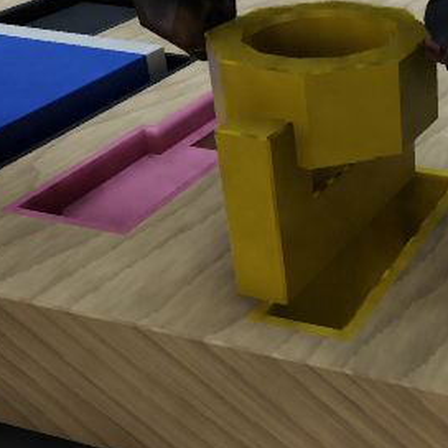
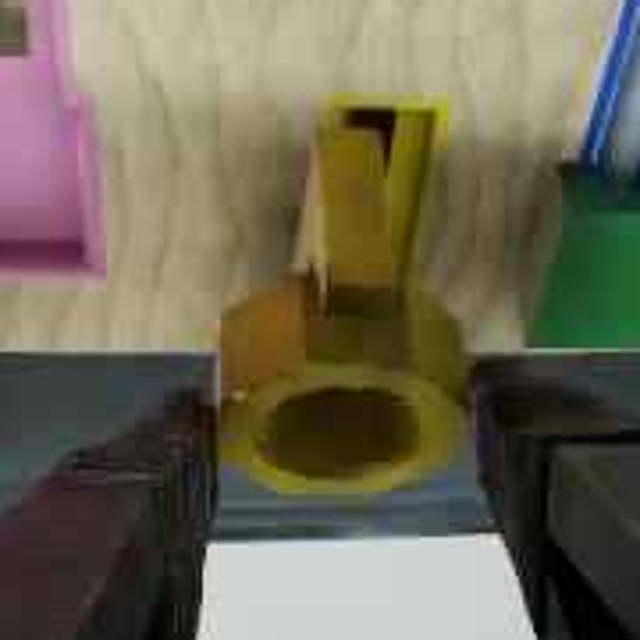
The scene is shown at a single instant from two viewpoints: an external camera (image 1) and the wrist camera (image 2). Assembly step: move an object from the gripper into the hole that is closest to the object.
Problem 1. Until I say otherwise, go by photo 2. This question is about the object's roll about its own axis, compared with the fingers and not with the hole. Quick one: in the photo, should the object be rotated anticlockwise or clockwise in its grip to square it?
It should be rotated anticlockwise in its grip.
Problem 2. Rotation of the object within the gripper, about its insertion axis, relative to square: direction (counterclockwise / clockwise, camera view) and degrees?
clockwise, 9°
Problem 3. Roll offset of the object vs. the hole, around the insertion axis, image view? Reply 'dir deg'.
cw 3
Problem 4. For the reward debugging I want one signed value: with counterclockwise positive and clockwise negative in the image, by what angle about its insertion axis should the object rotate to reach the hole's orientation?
3°
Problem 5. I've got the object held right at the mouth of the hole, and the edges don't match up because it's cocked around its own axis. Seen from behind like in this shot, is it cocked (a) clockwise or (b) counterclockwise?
a
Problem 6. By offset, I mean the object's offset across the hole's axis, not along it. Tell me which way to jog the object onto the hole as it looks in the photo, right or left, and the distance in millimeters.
Right, 5 millimeters
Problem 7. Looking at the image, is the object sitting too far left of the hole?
Yes
